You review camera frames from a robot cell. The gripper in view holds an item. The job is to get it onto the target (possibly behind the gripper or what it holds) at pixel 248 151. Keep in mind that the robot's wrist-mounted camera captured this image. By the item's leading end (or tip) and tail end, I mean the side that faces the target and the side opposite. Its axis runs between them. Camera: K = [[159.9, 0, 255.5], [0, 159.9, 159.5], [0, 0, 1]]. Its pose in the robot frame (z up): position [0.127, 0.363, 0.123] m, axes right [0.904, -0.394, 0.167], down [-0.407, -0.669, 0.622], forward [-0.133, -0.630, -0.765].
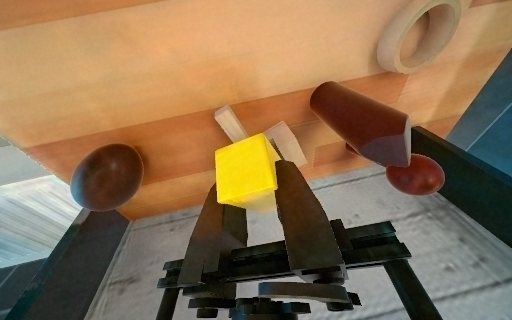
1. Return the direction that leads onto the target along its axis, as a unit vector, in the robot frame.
[0.00, 0.00, -1.00]
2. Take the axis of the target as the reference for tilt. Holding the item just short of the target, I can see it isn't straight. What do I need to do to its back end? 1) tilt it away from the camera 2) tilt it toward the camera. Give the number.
2
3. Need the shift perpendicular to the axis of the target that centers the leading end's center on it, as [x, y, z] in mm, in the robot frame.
[-5.2, 1.2, 0.0]
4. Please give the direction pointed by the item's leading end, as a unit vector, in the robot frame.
[0.16, 0.36, -0.92]
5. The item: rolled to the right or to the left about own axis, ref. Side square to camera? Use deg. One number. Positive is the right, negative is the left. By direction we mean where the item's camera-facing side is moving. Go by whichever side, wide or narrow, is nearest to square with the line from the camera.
-18
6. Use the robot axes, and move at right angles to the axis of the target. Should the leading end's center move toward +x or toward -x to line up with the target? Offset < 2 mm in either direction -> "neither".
-x
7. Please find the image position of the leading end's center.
(258, 161)
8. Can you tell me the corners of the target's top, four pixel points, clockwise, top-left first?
(213, 118), (228, 109), (272, 175), (261, 180)
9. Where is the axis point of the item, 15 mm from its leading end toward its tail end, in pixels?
(261, 181)
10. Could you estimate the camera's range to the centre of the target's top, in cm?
12.1 cm
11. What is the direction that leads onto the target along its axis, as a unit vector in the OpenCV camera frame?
[-0.17, -0.62, 0.77]
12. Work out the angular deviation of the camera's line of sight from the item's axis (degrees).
64
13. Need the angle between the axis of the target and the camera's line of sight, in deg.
37
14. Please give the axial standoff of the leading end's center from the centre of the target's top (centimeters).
1.35
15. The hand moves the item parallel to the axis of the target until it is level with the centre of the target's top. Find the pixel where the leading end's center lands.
(255, 150)
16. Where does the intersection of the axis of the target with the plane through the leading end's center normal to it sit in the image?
(250, 163)
